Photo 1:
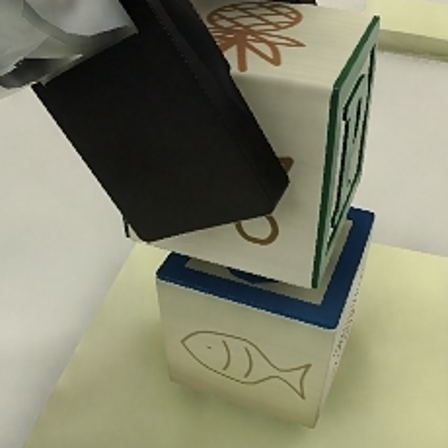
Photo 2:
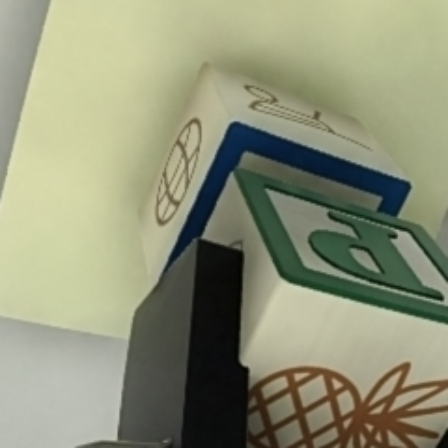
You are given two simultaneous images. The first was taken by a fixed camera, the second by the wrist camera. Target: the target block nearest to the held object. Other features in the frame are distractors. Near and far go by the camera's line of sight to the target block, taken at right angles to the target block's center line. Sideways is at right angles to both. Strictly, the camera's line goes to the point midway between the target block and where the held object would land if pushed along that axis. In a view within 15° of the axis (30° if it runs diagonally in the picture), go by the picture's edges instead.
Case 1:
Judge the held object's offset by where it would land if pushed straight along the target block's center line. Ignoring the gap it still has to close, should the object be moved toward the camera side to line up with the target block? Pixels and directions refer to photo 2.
Yes
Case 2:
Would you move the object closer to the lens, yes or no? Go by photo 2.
Yes
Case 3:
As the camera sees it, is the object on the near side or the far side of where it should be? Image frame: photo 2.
the far side
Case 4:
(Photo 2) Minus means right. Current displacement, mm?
2.2 mm
